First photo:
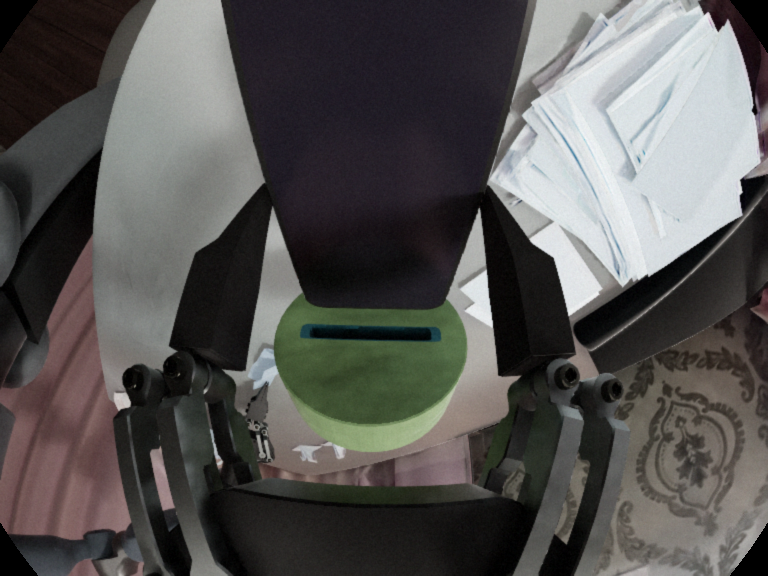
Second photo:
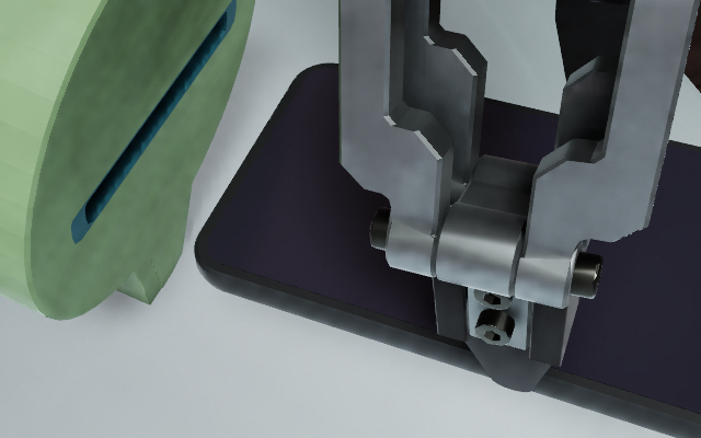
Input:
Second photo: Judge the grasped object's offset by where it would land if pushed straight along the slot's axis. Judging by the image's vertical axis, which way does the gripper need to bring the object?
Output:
Up

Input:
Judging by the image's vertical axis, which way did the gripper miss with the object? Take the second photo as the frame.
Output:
Down

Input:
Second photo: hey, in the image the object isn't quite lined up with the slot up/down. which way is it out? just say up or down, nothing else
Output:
down

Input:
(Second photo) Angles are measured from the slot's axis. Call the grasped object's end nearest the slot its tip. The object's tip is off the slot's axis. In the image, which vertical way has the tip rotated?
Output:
Down

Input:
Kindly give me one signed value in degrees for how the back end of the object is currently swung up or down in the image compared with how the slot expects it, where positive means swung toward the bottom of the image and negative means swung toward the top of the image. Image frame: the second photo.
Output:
-8°

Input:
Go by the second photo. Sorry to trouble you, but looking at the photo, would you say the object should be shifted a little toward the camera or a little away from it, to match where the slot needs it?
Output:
away

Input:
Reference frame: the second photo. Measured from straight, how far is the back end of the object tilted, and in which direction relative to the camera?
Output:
12°, toward the camera

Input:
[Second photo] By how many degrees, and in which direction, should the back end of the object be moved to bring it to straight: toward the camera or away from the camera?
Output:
12°, away from the camera

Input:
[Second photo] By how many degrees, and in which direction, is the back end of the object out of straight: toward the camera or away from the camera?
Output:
12°, toward the camera
